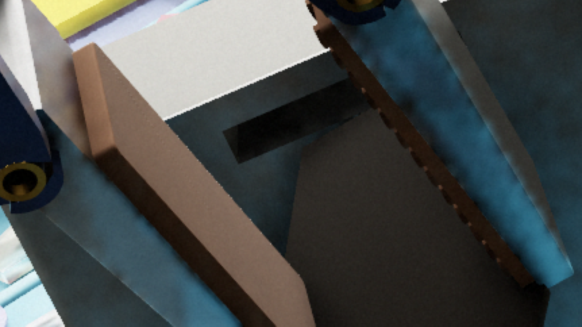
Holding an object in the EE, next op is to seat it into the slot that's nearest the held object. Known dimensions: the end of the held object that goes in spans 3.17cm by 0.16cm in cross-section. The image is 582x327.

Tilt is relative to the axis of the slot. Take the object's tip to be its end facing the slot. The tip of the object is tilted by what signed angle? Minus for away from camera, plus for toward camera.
+21°
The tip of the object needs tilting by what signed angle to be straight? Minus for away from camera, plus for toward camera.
-21°
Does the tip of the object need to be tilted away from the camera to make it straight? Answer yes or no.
yes
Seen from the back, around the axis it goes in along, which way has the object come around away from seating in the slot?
Counterclockwise
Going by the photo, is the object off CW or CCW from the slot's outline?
It's off 9° CCW.
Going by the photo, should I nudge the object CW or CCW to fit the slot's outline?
Nudge it 9° CW.
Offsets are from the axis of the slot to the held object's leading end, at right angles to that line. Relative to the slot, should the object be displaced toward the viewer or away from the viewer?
Toward the viewer
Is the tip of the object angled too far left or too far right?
Too far left
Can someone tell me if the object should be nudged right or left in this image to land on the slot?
It should be nudged left.
